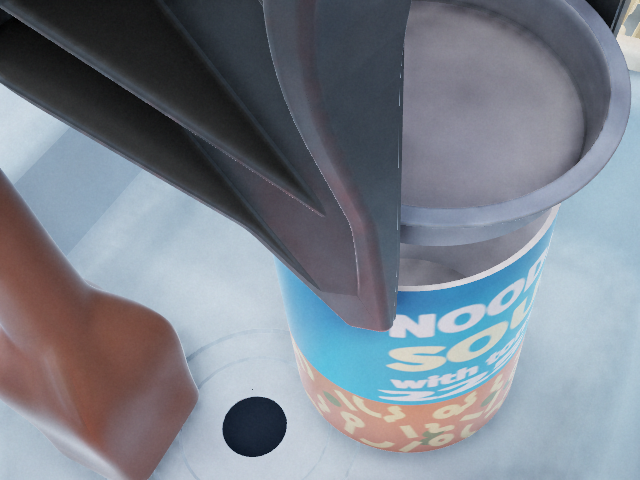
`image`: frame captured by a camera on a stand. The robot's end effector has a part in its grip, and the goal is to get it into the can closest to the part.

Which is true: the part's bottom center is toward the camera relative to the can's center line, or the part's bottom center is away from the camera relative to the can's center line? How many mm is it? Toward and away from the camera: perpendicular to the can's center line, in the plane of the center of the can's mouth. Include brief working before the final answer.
Bottom at x=424, y=110, can at x=407, y=163
Gap along the axis ≈ 16.1 mm
Pushed straight in, it lands at x=422, y=169
Its miss has a component of 5.7 px toward the camera
Scale that way ≈ 3.67 px/mm
Offset = 5.7 / 3.67 = 1.6 mm
So: toward, 1.6 mm

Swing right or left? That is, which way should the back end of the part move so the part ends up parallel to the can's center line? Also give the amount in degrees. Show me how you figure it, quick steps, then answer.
Bottom at x=424, y=110
10 mm back along its center line: x=431, y=71
If it were straight, that would be at x=426, y=68
The difference has a component of 4.7 px right
At about 5.83 px/mm, that's 4.7 / 5.83 = 0.8 mm
Its back end leans asin(0.8 / 10) = 5° that way, so its bottom points left
So: left, 5 deg

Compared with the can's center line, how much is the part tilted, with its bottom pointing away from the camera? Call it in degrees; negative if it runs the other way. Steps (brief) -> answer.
If it were straight, the part would be seen about 46° from end-on
It's seen about 43° from end-on
Its back end leans 46 - 43 = 3° toward the camera, so its bottom points away from the camera
So: 3

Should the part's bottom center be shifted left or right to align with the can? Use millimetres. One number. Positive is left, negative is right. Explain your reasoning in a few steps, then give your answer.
Bottom at x=424, y=110, can at x=407, y=163
Gap along the axis ≈ 16.1 mm
Pushed straight in, it lands at x=422, y=169
Its miss has a component of 14.8 px right
Scale that way ≈ 4.96 px/mm
Offset = 14.8 / 4.96 = 3.0 mm
So: 3.0
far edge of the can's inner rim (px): x=411, y=65
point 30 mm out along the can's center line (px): x=409, y=44
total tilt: 6 deg
